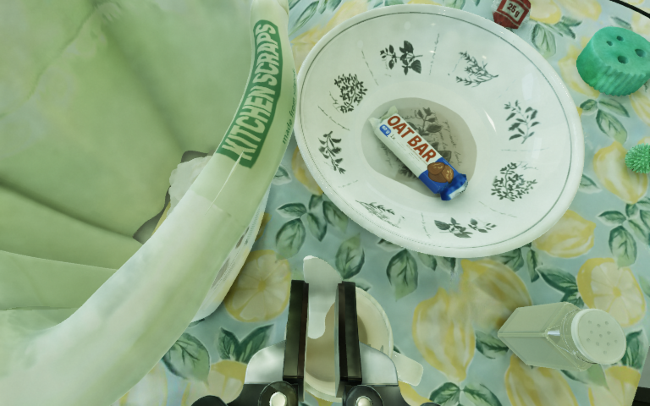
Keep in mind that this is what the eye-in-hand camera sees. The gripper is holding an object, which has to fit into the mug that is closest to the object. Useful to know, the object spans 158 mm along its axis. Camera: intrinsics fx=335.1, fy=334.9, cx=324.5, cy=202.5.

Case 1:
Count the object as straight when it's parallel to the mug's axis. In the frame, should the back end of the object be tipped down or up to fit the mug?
down
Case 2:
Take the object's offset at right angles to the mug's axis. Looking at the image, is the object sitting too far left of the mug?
Yes
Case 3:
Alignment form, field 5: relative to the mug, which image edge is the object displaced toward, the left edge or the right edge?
Left edge
